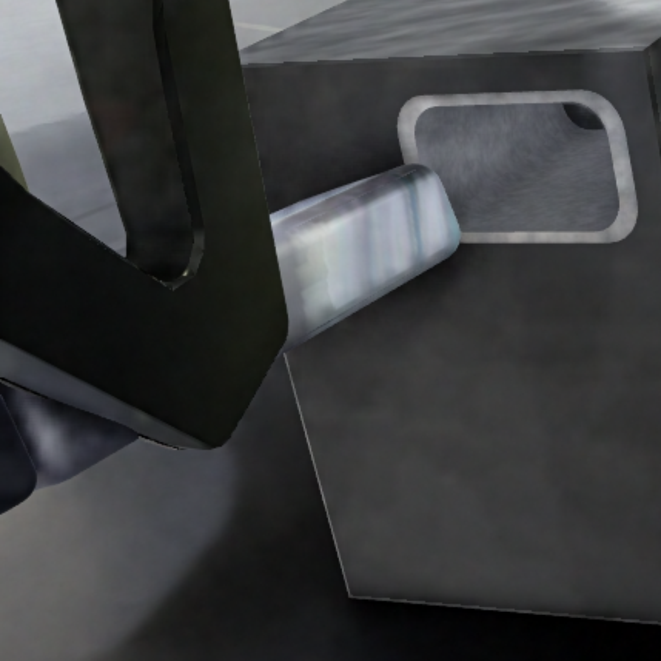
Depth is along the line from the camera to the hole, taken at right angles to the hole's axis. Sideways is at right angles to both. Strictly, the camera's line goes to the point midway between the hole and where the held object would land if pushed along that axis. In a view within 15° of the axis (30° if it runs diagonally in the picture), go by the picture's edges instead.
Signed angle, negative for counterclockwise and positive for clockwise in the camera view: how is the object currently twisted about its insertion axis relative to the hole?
-15°

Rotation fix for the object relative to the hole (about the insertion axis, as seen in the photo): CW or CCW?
CW

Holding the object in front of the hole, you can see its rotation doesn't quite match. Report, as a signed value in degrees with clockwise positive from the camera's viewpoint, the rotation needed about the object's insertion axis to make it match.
+15 degrees

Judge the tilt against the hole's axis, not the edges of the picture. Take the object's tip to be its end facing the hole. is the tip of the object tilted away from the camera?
yes

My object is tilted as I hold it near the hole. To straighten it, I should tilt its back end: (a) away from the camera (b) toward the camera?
a

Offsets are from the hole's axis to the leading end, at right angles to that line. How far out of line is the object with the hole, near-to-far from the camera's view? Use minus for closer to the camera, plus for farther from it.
+15.3 mm

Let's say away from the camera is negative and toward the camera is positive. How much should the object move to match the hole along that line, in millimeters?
+15.3 mm

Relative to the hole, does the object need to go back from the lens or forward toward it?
Forward toward the lens, 15.3 mm.

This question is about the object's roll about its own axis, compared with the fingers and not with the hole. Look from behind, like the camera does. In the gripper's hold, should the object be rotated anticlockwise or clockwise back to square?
It should be rotated clockwise by 14 degrees.

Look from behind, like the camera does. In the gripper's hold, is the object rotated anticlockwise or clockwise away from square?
It's rotated anticlockwise by 14 degrees.

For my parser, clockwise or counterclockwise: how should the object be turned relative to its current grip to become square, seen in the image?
clockwise

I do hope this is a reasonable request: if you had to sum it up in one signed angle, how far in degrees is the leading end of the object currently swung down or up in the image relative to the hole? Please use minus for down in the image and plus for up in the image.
-5°

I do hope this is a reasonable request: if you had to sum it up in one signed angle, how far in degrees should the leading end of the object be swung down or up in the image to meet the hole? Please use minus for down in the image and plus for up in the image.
+5°

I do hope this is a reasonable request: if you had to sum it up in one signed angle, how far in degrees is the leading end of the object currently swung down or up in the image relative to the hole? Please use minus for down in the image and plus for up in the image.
-5°
